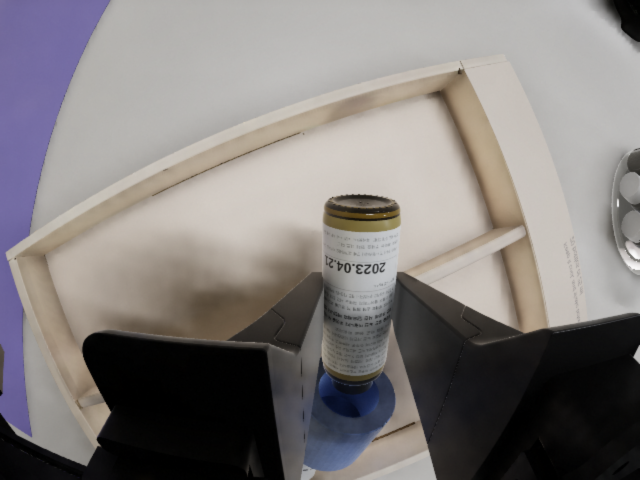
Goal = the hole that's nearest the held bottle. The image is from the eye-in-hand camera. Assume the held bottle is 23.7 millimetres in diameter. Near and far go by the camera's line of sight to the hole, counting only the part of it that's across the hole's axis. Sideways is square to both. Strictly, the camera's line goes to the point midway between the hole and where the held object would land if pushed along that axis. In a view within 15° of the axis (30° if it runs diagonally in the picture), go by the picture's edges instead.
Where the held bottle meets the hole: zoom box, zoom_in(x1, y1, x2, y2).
zoom_in(270, 150, 570, 450)
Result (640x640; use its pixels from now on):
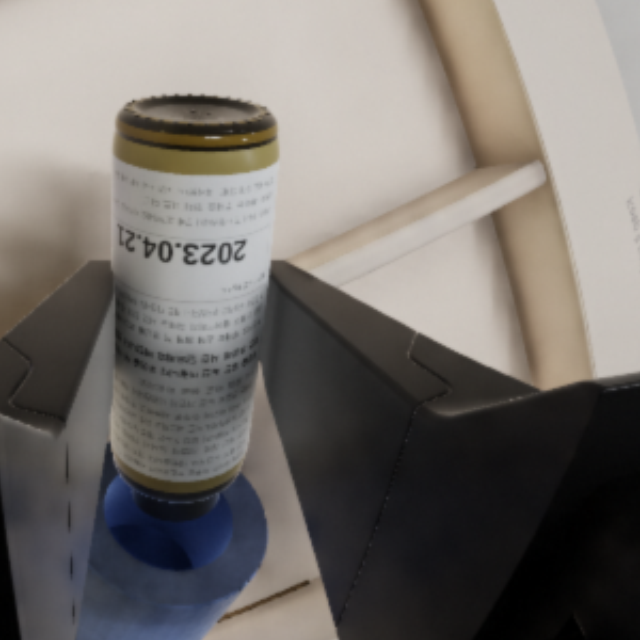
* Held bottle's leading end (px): (175, 491)
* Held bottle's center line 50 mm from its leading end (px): (191, 240)
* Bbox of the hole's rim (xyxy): [103, 461, 232, 570]
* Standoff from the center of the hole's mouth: 3.6 mm
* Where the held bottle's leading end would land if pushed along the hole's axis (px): (170, 501)
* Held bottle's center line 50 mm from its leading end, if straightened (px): (272, 282)
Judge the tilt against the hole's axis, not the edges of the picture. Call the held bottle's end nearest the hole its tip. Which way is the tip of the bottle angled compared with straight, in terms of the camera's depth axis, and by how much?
Toward the camera, 6.1°
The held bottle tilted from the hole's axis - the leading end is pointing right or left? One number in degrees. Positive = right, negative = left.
15.7
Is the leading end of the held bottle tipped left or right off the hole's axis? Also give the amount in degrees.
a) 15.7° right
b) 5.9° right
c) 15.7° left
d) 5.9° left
a
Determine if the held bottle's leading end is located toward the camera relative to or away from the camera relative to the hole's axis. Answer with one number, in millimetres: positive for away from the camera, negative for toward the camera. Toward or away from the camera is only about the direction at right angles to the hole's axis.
2.5
